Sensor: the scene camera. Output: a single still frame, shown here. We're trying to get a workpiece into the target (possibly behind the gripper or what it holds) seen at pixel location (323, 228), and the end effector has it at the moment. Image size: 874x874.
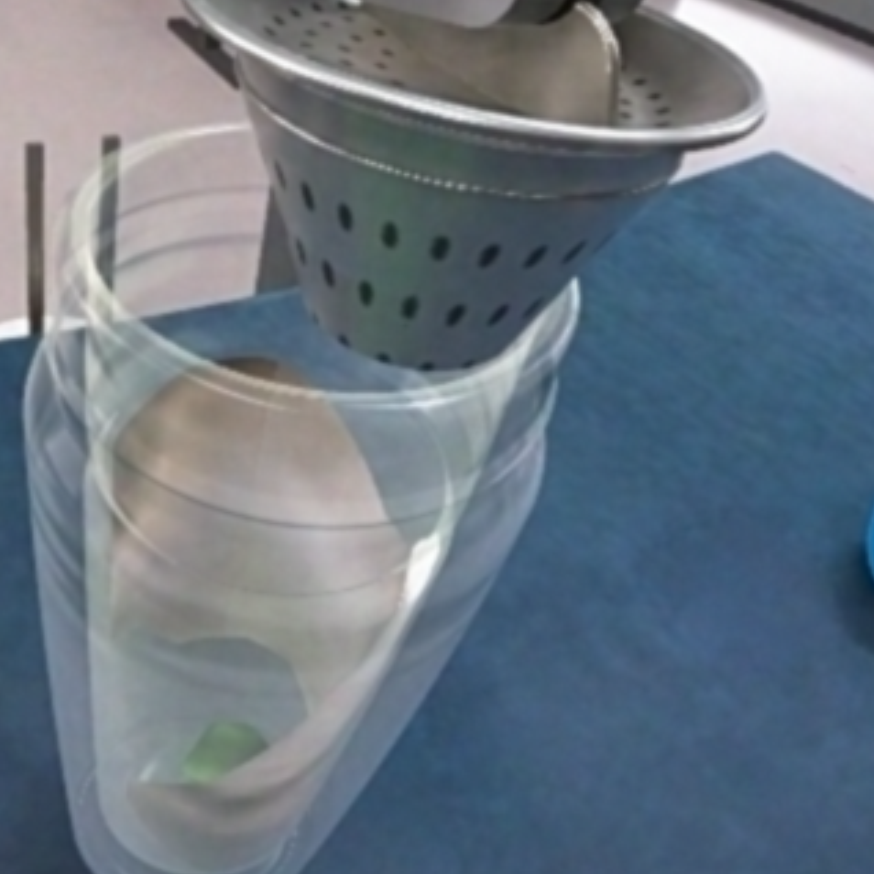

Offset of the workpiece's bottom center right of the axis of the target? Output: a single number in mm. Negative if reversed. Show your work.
Bottom at (410, 300), target at (323, 228)
Gap along the axis ≈ 1.8 mm
Pushed straight in, it lands at (406, 315)
Its miss has a component of 99.3 px right
Scale that way ≈ 10.24 px/mm
Offset = 99.3 / 10.24 = 9.7 mm
Answer: 9.7
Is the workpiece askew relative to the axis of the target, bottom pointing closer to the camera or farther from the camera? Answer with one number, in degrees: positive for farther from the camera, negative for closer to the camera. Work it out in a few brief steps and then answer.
If it were straight, the workpiece would be seen about 55° from end-on
It's seen about 56° from end-on
Its top leans 56 - 55 = 1° farther from the camera, so its bottom points closer to the camera
Answer: -1
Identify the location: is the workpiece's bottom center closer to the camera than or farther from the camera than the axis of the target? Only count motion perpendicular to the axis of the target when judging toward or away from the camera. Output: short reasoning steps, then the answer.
Bottom at (410, 300), target at (323, 228)
Gap along the axis ≈ 1.8 mm
Pushed straight in, it lands at (406, 315)
Its miss has a component of 68.6 px closer to the camera
Scale that way ≈ 5.6 px/mm
Offset = 68.6 / 5.6 = 12.2 mm
Answer: Closer
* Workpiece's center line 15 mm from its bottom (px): (448, 151)
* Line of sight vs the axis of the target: 59°
